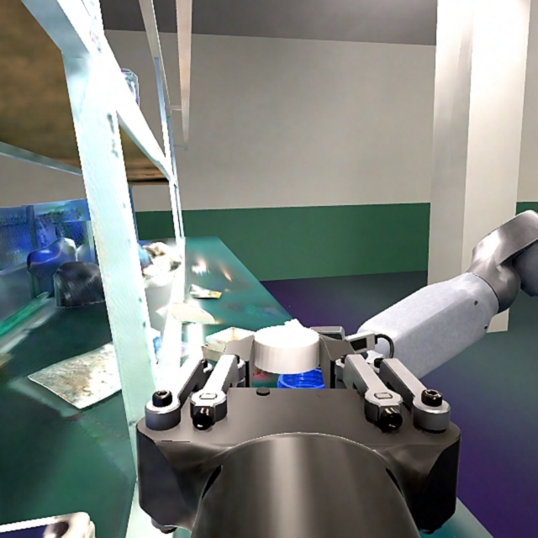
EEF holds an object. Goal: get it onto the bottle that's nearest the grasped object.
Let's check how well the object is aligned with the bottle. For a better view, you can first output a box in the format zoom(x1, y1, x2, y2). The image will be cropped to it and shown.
zoom(210, 310, 350, 450)
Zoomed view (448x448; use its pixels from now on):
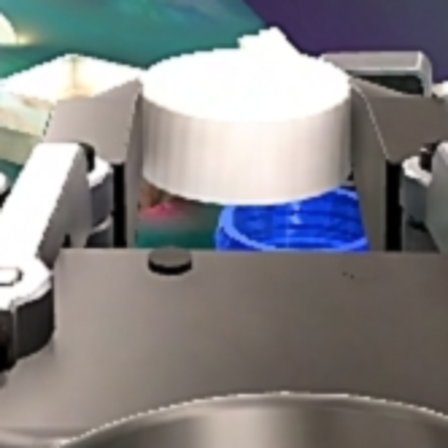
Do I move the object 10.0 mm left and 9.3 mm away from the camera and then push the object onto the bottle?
Not yet. That move goes the wrong way. Move the object 10.0 mm right and 9.3 mm away from the camera. Then guide it straight on.
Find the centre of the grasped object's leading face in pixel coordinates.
(245, 163)
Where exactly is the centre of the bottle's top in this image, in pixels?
(303, 217)
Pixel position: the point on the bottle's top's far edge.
(300, 183)
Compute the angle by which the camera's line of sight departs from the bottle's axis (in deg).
66
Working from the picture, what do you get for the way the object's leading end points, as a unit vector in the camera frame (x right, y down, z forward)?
[0.00, 0.99, 0.15]
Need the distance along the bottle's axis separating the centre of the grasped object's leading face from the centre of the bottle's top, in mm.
14.0
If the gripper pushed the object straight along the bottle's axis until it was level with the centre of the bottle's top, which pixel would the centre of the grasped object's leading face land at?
(246, 240)
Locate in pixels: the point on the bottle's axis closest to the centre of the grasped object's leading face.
(302, 143)
